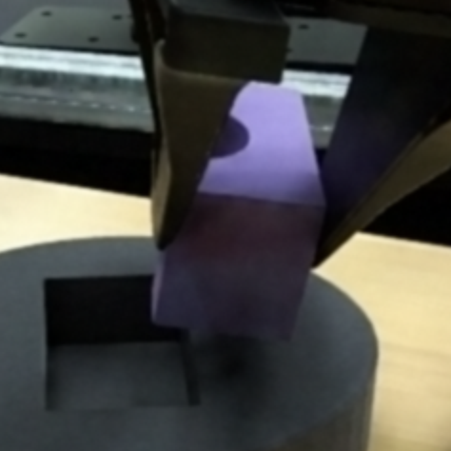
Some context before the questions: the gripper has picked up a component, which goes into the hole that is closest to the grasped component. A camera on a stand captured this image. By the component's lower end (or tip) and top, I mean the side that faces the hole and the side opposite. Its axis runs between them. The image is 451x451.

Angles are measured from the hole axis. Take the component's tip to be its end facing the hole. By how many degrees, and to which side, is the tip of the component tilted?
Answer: 9° to the left
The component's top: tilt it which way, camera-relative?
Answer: Away from the camera.
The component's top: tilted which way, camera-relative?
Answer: Toward the camera.
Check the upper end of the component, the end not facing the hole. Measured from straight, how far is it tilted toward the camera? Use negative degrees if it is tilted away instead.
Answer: 3°
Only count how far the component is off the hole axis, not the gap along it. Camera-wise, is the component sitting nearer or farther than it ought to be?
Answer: farther
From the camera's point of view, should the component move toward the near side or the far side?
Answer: Toward the near side.
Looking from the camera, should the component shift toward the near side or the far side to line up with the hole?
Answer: Near side
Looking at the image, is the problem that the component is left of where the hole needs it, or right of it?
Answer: It's right of it.
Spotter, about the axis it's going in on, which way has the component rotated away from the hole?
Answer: Clockwise
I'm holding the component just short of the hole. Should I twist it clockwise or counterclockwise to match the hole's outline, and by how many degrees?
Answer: Counterclockwise, 2 degrees.
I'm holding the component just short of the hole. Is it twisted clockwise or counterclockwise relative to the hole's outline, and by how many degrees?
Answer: Clockwise, 2 degrees.
